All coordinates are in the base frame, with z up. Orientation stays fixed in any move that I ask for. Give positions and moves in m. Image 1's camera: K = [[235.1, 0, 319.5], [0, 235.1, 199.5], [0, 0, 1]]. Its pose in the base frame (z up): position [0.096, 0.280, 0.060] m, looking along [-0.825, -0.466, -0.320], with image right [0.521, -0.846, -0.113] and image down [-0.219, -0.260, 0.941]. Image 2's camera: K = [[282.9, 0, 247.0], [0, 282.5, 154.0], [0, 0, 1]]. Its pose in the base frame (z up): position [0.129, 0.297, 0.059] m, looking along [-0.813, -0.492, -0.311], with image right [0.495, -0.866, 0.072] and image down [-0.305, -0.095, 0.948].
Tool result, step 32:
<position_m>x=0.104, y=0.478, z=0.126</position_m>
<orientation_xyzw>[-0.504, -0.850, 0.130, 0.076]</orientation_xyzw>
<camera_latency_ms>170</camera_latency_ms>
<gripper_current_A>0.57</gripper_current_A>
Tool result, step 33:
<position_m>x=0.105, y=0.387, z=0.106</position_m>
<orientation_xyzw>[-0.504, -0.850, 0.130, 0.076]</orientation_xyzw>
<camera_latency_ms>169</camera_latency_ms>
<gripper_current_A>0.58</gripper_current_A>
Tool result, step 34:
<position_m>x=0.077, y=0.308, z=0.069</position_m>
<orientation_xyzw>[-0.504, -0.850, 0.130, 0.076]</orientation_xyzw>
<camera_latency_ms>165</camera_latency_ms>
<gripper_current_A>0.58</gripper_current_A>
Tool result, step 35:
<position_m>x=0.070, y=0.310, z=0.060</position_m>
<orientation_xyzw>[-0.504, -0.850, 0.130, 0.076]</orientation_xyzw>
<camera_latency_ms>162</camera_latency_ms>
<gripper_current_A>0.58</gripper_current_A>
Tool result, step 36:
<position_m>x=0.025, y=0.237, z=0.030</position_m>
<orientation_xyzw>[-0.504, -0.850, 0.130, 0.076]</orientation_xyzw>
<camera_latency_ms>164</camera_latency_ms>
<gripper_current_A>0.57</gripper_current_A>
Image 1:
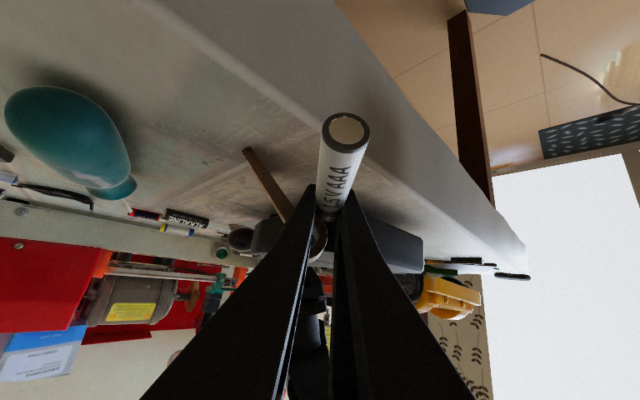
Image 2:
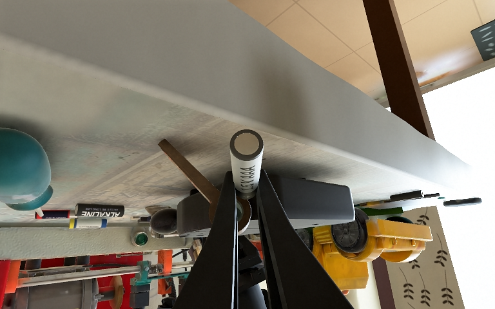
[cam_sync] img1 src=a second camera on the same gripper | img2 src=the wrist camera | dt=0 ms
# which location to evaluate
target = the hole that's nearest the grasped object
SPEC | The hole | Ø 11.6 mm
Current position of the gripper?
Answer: x=0.025, y=0.237, z=0.030
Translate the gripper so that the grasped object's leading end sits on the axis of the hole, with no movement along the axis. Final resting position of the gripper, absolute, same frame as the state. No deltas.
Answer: x=0.021, y=0.244, z=0.037
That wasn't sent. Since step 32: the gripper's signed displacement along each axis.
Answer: x=-0.079, y=-0.241, z=-0.096
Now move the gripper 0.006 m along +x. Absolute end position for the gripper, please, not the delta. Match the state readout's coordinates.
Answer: x=0.031, y=0.237, z=0.030
